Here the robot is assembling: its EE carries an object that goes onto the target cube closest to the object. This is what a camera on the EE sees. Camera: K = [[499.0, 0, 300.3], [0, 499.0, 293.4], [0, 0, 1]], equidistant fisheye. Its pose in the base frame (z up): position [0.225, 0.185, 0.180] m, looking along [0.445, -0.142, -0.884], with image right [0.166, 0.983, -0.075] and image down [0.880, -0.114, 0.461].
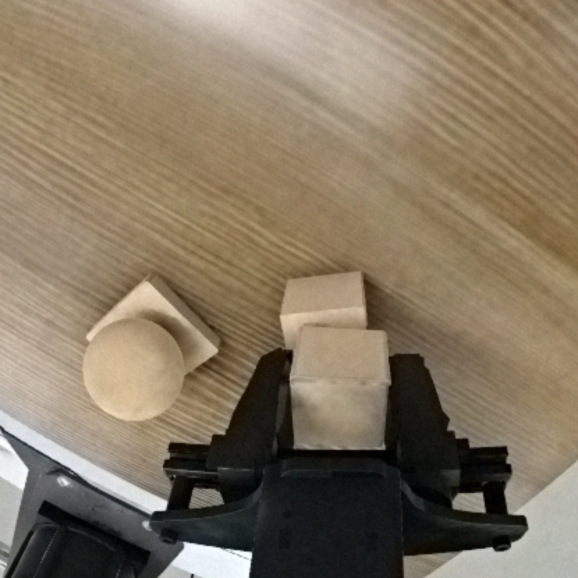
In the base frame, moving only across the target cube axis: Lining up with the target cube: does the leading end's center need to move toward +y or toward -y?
-y
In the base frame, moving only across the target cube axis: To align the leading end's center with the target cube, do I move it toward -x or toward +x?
-x
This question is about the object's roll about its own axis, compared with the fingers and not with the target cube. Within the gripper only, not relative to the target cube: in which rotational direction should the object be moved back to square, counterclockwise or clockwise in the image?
Counterclockwise
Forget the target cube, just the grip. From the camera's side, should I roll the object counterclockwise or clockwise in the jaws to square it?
counterclockwise
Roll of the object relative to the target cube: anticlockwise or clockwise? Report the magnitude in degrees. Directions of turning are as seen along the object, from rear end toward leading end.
11° clockwise
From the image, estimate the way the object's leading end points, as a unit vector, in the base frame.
[-0.02, 0.02, -1.00]
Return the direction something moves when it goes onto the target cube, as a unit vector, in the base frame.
[0.00, 0.00, -1.00]
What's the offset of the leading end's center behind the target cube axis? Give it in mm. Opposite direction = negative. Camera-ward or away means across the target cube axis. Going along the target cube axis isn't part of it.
6.2
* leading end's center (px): (341, 363)
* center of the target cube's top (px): (327, 345)
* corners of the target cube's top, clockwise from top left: (278, 315), (365, 305), (372, 373), (292, 380)
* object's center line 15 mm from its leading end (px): (340, 389)
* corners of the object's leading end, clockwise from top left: (298, 324), (388, 330), (379, 397), (297, 392)
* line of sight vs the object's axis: 37°
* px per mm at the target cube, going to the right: 2.8
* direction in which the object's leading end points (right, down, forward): [0.09, -0.48, 0.87]
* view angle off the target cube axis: 33°
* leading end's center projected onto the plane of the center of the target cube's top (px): (341, 359)
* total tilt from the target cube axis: 1°
